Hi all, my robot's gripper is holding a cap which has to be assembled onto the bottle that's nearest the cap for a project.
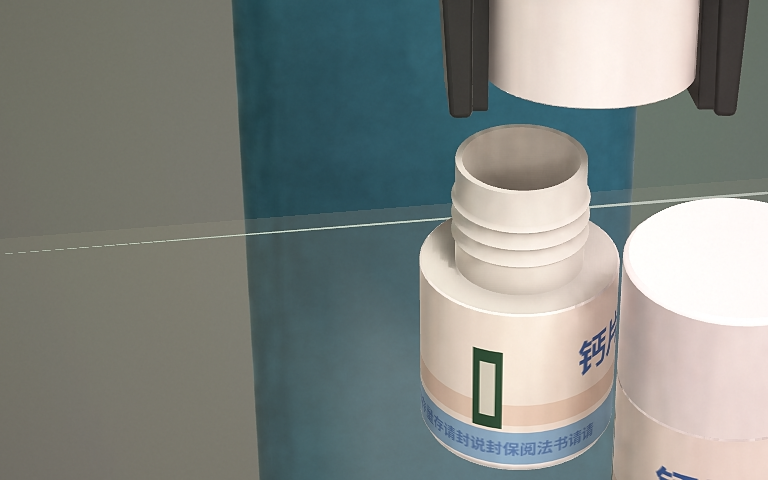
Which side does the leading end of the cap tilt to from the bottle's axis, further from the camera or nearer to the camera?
nearer
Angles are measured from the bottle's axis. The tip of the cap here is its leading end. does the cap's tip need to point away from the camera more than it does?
yes
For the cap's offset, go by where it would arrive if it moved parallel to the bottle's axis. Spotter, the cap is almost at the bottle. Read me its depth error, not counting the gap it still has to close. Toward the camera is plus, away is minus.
+1.0 mm
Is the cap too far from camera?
No
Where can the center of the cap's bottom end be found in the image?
[588, 70]
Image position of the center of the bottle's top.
[521, 158]
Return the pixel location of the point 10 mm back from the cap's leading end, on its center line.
[590, 20]
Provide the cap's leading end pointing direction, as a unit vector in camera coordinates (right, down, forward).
[0.00, 0.91, 0.42]
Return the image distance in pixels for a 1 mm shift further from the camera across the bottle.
2.7
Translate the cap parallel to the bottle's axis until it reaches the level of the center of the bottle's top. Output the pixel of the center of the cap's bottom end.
[585, 162]
